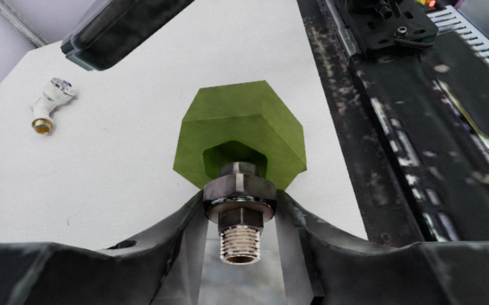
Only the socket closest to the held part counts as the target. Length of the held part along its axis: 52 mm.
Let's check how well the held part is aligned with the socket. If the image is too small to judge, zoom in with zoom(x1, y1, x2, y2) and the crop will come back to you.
zoom(150, 100, 340, 290)
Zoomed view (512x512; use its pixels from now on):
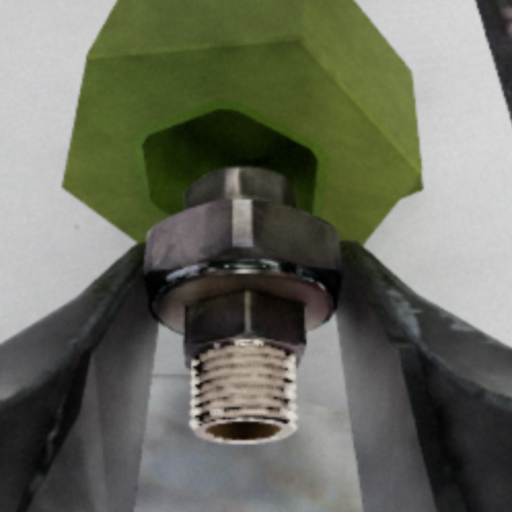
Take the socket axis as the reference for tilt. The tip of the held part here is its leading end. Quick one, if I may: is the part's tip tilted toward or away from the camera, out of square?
Toward
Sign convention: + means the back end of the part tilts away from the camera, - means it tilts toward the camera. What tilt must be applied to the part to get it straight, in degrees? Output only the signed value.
-8
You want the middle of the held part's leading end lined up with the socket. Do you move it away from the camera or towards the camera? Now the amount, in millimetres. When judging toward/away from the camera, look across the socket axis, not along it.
away, 1.0 mm
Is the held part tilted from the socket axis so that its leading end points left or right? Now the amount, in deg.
left, 9°
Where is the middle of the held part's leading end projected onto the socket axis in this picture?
(227, 195)
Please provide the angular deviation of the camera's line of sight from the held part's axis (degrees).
57°
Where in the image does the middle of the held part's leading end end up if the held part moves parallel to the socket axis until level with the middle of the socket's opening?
(245, 181)
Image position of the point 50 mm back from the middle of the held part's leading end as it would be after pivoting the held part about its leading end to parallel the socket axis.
(204, 405)
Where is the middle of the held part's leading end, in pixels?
(243, 195)
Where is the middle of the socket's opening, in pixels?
(230, 181)
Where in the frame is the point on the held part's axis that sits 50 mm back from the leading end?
(243, 422)
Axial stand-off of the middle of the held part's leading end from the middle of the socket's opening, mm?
4.6 mm
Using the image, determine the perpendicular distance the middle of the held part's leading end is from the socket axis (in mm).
3.8 mm
